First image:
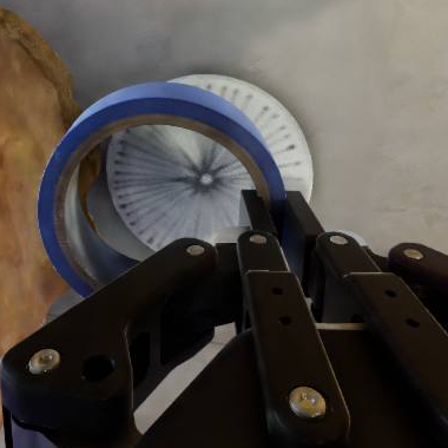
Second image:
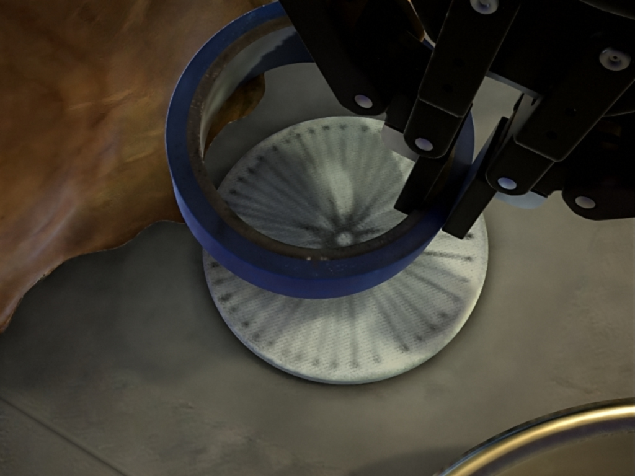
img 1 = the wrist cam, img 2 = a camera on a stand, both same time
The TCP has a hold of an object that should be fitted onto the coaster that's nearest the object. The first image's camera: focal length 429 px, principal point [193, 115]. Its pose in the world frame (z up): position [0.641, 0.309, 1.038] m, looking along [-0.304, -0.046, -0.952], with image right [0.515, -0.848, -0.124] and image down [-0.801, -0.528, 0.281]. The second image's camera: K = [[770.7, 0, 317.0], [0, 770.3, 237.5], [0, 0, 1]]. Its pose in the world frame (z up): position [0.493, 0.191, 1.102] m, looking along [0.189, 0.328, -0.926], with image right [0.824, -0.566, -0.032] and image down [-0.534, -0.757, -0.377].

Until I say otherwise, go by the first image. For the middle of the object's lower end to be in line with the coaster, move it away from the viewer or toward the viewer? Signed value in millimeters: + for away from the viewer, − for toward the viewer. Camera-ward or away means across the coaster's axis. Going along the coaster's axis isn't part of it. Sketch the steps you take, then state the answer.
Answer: The first image: leading end at [165, 190], coaster at [206, 178]
The second image: leading end at [315, 161], coaster at [344, 238]
Let g be the gap along the axis, d the offset away from the first image's camera, and s the offset to the right in the first image
s ≈ -16.5 mm
In the first image it looks 8.7 mm out along the axis: 0.43 g + 0.9 d + 0.08 s = 8.7
In the second image it looks 25.7 mm out along the axis: 0.38 g - 0.71 d - 0.59 s = 25.7
Solving: g = 33.2 mm, d = -4.7 mm
Final answer: 4.7

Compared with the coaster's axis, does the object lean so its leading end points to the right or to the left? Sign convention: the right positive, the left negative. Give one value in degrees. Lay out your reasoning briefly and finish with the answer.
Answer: Leading end at [165, 190]
20 mm back along its center line: [161, 214]
If it were straight, that would be at [155, 213]
The difference has a component of 6.6 px to the right
At about 2.63 px/mm, that's 6.6 / 2.63 = 2.5 mm
Its tail end leans asin(2.5 / 20) = 7° that way, so its leading end points to the left
Final answer: -7

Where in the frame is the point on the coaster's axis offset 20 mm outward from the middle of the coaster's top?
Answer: [202, 197]

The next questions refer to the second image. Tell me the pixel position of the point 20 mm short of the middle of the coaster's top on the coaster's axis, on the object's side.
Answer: [344, 216]

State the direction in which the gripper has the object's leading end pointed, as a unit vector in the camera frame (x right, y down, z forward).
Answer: [-0.08, 0.31, 0.95]

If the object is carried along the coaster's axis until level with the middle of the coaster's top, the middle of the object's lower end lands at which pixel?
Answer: [318, 203]

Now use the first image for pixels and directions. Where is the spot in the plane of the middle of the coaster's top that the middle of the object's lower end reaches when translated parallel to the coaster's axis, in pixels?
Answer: [177, 160]
